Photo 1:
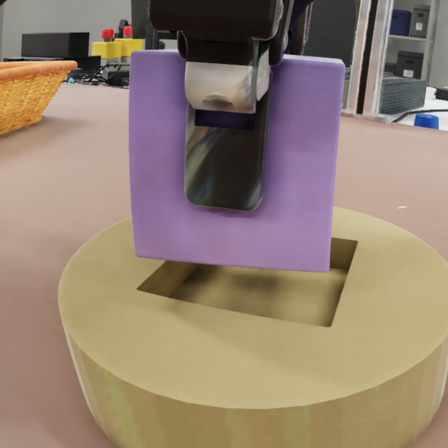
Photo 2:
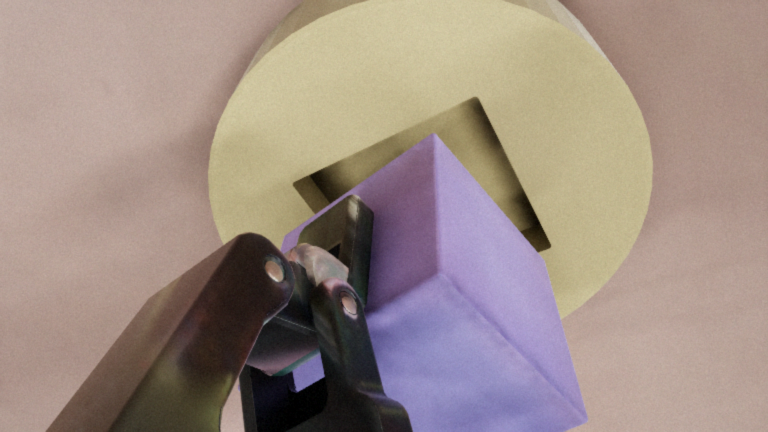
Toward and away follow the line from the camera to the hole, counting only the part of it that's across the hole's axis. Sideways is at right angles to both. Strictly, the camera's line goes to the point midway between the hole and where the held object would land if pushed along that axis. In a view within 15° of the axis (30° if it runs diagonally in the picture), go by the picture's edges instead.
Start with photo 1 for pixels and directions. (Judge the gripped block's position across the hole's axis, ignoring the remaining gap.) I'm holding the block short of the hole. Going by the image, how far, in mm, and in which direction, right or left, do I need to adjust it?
4.9 mm, right
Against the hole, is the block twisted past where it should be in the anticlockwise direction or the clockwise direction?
anticlockwise
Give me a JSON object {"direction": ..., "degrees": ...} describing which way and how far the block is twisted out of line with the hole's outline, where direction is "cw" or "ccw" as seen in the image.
{"direction": "ccw", "degrees": 11}
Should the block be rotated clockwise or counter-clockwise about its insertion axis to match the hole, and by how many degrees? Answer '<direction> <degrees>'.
clockwise 11
